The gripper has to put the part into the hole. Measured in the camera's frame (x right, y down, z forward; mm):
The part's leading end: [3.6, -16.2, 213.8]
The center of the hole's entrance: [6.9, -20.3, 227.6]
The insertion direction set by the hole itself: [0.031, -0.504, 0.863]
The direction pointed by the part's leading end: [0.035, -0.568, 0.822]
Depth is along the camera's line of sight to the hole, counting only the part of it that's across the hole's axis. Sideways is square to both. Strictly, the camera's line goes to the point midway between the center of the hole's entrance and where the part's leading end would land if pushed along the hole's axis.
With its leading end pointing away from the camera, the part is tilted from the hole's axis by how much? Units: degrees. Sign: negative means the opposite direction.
-4.4
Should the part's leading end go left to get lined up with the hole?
No
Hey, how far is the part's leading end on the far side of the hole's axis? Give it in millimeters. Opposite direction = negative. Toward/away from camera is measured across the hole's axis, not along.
-3.4
